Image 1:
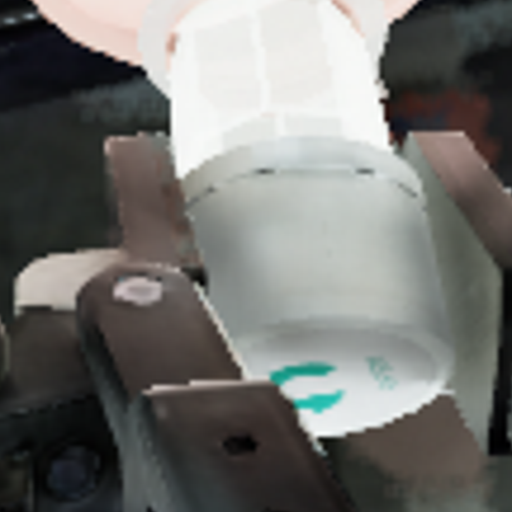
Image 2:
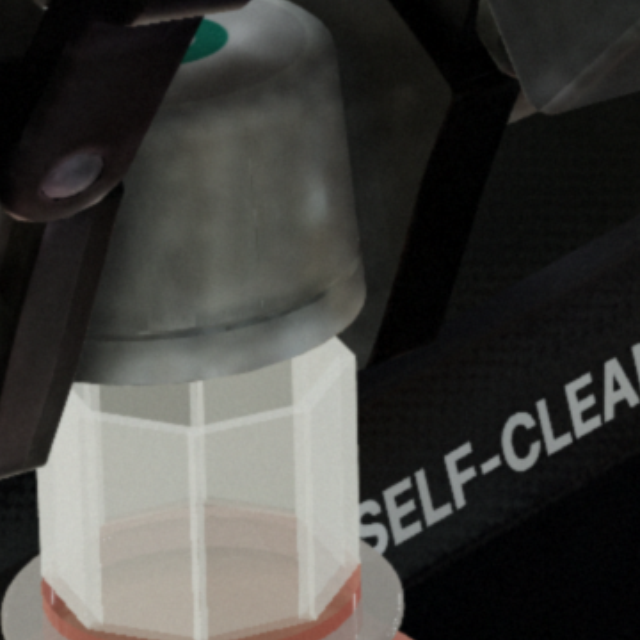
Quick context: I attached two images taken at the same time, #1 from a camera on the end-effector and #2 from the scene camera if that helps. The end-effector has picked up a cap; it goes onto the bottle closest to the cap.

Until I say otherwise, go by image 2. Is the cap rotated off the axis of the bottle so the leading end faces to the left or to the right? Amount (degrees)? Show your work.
Leading end at [172, 313]
10 mm back along its center line: [160, 199]
If it were straight, that would be at [167, 202]
The difference has a component of 6.2 px to the left
At about 12.38 px/mm, that's 6.2 / 12.38 = 0.5 mm
Its rear end leans asin(0.5 / 10) = 3° that way, so its leading end points to the right
So: 3° right

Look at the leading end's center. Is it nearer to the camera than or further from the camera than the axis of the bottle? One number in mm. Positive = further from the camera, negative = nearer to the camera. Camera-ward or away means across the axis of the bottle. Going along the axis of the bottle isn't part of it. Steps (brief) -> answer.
Image 2: leading end at [172, 313], bottle at [195, 358]
Image 1: leading end at [290, 206], bottle at [282, 172]
Let g be the gap along the axis, d the offset away from image 2's camera, and s the offset to the right in image 2
s ≈ -1.6 mm
In image 2 it looks 3.8 mm out along the axis: 0.89 g + 0.45 d = 3.8
In image 1 it looks 0.4 mm across the axis (right is positive): -0.65 d - 0.76 s = 0.4
Solving: g = 3.6 mm, d = 1.3 mm
So: 1.3

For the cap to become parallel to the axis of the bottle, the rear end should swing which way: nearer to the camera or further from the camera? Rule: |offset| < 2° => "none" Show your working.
If it were straight, the cap would be seen about 64° from end-on
It's seen about 67° from end-on
Its rear end leans 67 - 64 = 3° further from the camera, so its leading end points nearer to the camera
So: nearer
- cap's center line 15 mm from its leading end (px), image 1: [309, 317]
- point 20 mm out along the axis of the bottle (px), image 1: [305, 314]
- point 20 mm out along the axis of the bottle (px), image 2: [184, 135]
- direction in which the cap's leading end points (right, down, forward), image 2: [0.09, 0.91, 0.41]
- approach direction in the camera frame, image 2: [0.04, 0.88, 0.46]
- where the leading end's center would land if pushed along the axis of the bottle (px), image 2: [174, 352]
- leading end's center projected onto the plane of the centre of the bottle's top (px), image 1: [286, 182]

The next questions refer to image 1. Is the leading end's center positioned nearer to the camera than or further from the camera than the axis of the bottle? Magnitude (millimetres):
2.1 mm further
